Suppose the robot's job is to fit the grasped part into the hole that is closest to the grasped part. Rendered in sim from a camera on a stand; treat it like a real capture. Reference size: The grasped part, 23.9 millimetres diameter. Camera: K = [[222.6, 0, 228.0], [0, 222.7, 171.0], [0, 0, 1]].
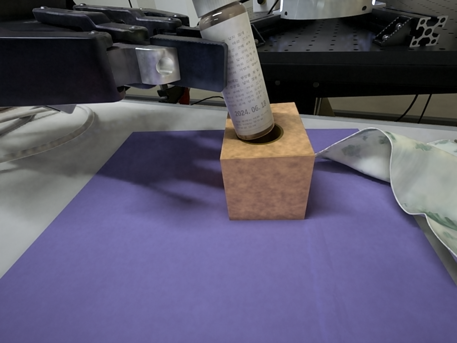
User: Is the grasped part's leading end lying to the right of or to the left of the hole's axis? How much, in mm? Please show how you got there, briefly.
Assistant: Bottom at [255, 130], hole at [259, 132]
Gap along the axis ≈ 2.5 mm
Pushed straight in, it lands at [256, 134]
Its miss has a component of 3.5 px to the left
Scale that way ≈ 1.61 px/mm
Offset = 3.5 / 1.61 = 2.2 mm
So: Left, 2.2 mm

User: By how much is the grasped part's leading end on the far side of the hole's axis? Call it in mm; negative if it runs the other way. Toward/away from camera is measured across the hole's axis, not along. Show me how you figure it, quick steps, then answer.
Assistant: Bottom at [255, 130], hole at [259, 132]
Gap along the axis ≈ 2.5 mm
Pushed straight in, it lands at [256, 134]
Its miss has a component of 2.0 px nearer to the camera
Scale that way ≈ 0.81 px/mm
Offset = 2.0 / 0.81 = 2.5 mm
So: -2.5

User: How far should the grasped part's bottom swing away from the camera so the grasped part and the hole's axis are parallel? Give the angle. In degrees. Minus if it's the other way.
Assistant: +4

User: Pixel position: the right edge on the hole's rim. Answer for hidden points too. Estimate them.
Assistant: [281, 131]

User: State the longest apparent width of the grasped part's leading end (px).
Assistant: 38 px

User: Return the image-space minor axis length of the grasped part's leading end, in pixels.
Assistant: 16 px

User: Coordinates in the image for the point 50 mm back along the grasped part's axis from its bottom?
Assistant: [229, 42]

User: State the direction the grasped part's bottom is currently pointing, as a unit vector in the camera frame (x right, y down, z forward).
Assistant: [0.33, 0.78, 0.53]

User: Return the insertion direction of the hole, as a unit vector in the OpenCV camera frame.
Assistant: [0.10, 0.77, 0.63]

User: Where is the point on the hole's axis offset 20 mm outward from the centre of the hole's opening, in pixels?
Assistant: [258, 101]

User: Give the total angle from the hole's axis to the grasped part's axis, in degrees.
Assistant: 14°
